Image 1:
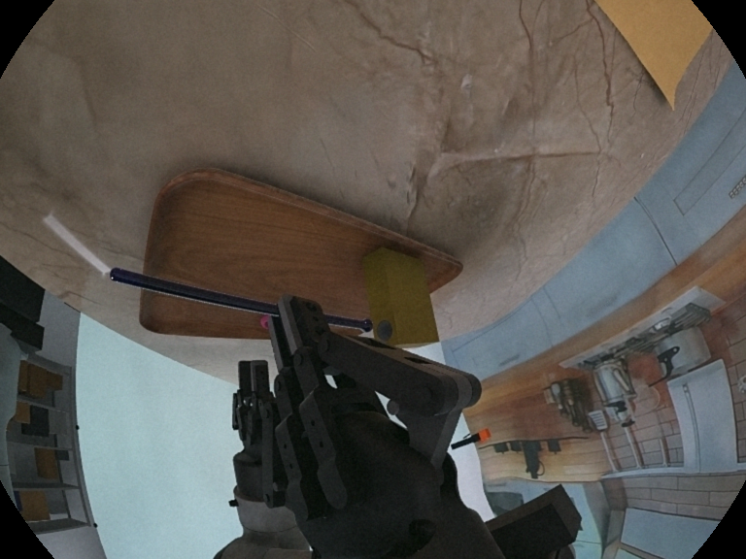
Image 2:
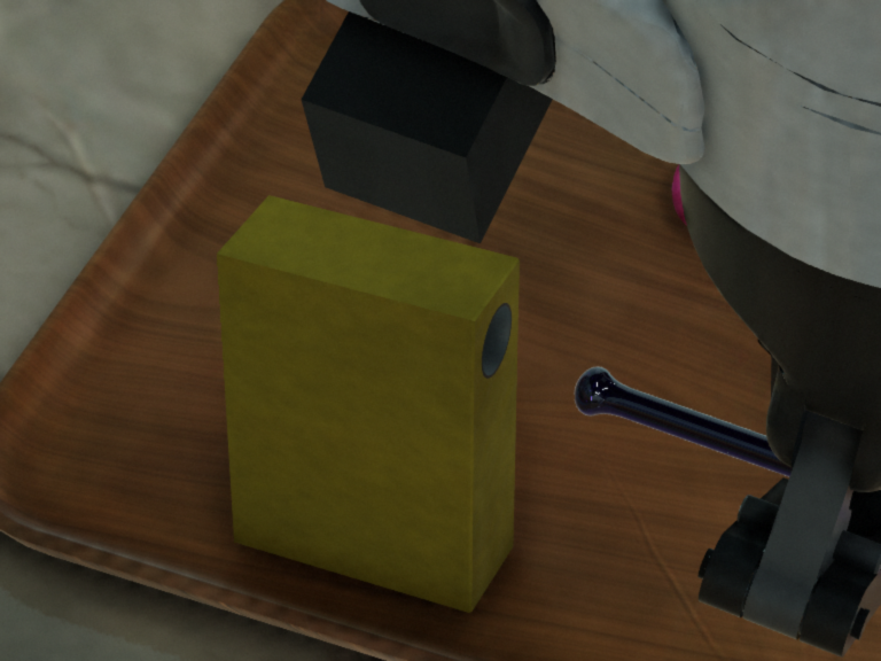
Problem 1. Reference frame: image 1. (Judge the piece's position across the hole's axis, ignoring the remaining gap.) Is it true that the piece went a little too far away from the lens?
No

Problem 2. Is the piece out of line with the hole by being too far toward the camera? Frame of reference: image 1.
Yes

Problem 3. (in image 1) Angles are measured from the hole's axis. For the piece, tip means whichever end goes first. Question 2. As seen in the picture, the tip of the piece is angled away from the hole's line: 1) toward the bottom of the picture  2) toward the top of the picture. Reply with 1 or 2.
1

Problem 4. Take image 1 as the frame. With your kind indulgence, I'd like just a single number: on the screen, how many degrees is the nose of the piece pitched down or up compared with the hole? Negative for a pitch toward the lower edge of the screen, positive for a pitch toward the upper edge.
-5°

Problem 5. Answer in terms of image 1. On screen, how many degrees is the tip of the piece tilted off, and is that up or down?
5°, down

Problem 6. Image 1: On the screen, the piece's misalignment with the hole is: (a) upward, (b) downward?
(a) upward

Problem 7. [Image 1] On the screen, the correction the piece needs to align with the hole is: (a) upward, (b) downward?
(b) downward
